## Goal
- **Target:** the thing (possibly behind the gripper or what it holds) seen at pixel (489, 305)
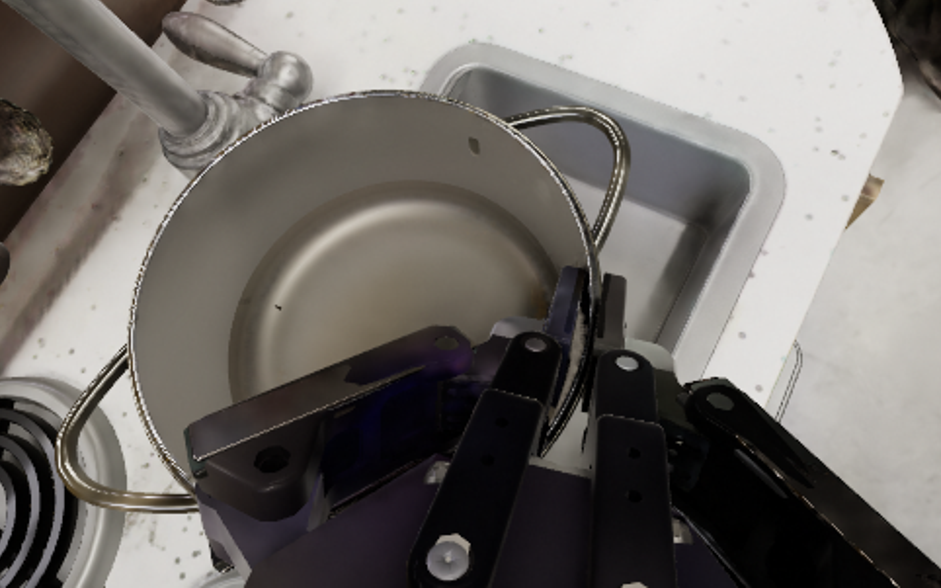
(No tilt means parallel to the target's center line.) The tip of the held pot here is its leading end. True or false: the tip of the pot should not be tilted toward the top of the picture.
False
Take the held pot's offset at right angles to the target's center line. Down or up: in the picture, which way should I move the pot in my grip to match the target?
up
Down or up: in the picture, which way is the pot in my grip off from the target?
down
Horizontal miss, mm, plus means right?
-22 mm
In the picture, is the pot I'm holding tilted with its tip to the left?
Yes
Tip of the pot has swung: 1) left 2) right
1
